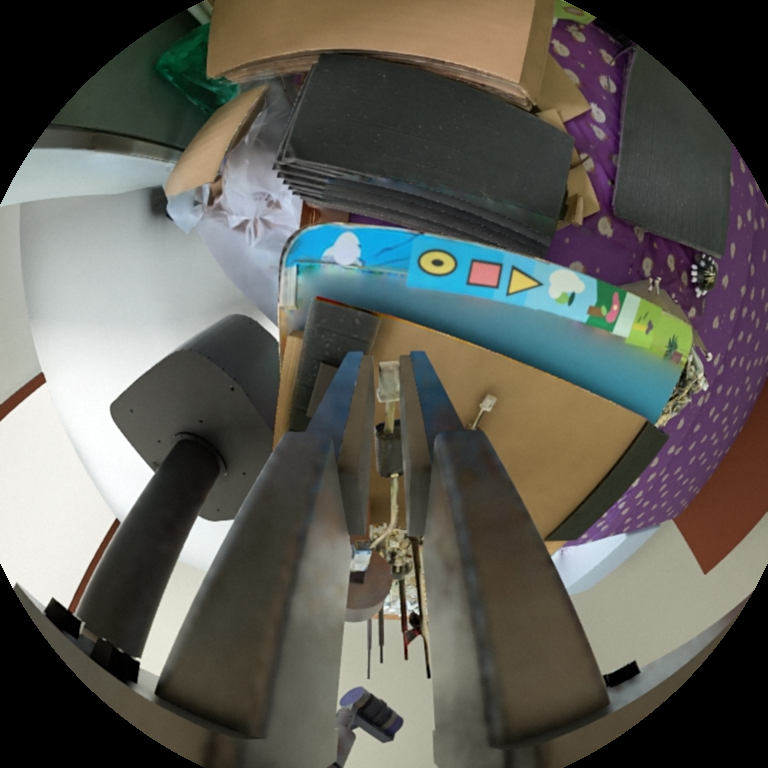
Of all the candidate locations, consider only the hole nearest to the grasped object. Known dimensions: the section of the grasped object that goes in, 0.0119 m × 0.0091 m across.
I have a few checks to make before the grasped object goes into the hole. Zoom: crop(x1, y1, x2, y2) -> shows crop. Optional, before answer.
crop(300, 510, 400, 610)
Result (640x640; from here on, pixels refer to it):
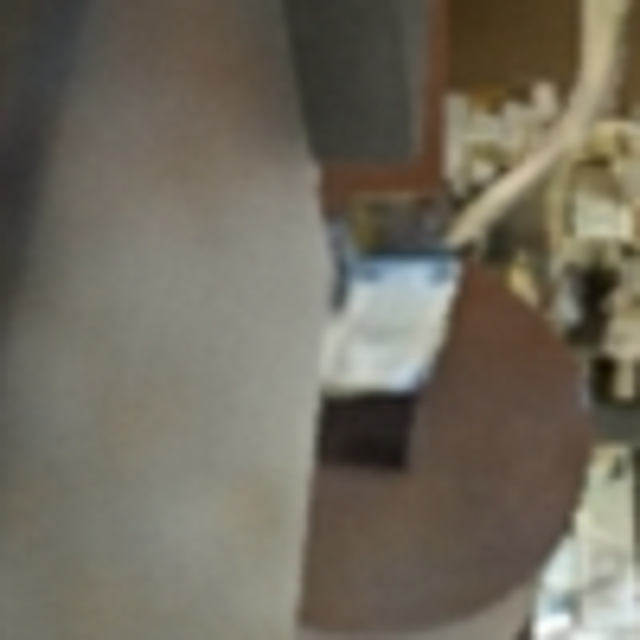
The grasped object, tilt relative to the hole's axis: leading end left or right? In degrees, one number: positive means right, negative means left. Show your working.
Leading end at (363, 354)
50 mm back along its center line: (418, 107)
If it were straight, that would be at (408, 105)
The difference has a component of 9.8 px right
At about 12.52 px/mm, that's 9.8 / 12.52 = 0.8 mm
Its tail end leans asin(0.8 / 50) = 1° that way, so its leading end points left
So: -1
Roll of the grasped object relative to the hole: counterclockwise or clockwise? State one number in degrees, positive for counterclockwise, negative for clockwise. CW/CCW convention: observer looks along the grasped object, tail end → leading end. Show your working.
Across its leading end, its midline runs from (307, 360) to (419, 348)
Matched to the hole, that would run from (306, 347) to (420, 361)
So it's rolled about 16° counterclockwise
So: 16
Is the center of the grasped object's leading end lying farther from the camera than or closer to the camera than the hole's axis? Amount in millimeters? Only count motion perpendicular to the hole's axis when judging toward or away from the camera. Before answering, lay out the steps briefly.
Leading end at (363, 354), hole at (355, 423)
Gap along the axis ≈ 27.1 mm
Pushed straight in, it lands at (346, 448)
Its miss has a component of 26.1 px closer to the camera
Scale that way ≈ 7.68 px/mm
Offset = 26.1 / 7.68 = 3.4 mm
So: closer, 3.4 mm
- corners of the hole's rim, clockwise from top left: (297, 372), (422, 387), (415, 475), (286, 459)
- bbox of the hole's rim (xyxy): [286, 372, 422, 475]
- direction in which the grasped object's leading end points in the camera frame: [-0.16, 0.86, 0.49]
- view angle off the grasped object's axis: 25 deg
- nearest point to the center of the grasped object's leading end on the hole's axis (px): (373, 327)
